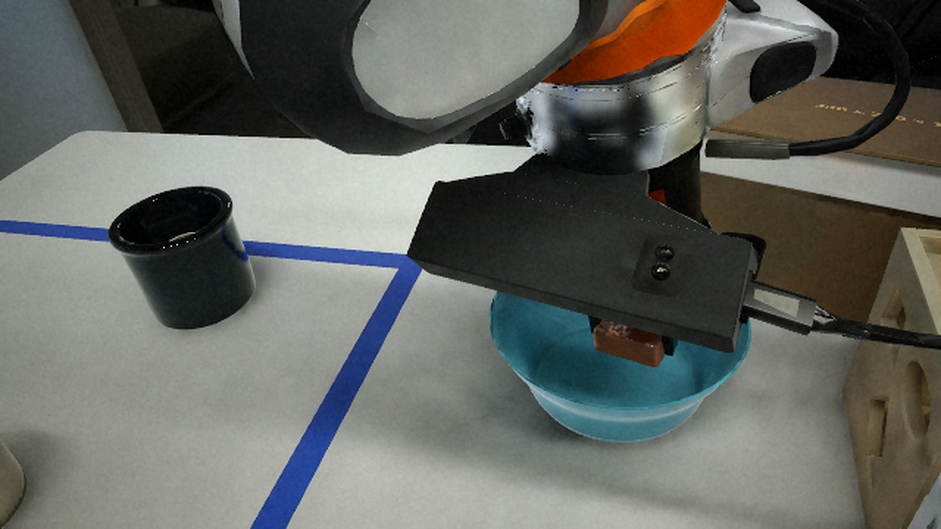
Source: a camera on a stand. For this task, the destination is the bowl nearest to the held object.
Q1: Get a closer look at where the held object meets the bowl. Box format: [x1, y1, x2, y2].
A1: [350, 9, 870, 529]
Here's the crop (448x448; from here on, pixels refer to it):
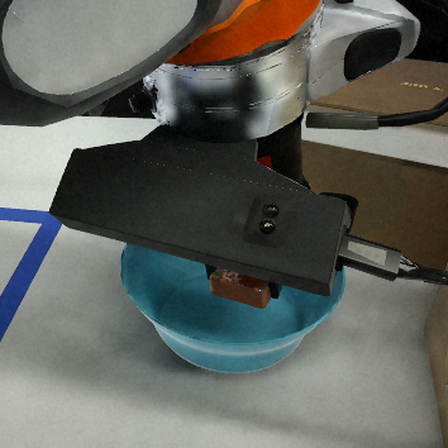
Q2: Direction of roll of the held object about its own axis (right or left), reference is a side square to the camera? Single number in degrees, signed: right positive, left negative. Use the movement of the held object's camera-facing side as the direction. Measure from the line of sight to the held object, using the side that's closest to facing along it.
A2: -18
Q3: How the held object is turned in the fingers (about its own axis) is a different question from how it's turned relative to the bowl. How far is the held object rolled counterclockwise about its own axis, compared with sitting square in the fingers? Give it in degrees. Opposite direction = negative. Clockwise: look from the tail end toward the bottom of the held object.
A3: -1
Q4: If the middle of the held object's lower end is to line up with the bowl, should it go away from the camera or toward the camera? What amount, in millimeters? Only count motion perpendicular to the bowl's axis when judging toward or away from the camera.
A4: Away, 26.5 mm
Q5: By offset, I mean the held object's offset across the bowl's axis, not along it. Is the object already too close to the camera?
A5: Yes
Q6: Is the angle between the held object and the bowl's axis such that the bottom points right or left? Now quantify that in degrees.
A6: Right, 1°
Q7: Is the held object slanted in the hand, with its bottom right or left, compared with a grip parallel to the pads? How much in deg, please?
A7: Unclear from this view: probably between 12° left and 17° right. A closer look or another angle would help.
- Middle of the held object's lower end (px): (247, 282)
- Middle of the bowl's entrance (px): (228, 261)
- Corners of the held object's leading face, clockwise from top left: (230, 256), (285, 271), (266, 312), (208, 294)
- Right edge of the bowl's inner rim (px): (342, 270)
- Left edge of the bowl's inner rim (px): (125, 253)
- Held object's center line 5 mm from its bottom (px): (247, 278)
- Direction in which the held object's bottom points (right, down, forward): [0.11, 0.79, 0.60]
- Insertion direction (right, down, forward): [0.09, 0.80, 0.60]
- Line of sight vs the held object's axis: 46°
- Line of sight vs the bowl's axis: 49°
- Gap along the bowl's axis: 3.1 mm
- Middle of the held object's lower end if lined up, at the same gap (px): (229, 258)
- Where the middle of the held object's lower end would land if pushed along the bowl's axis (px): (247, 285)
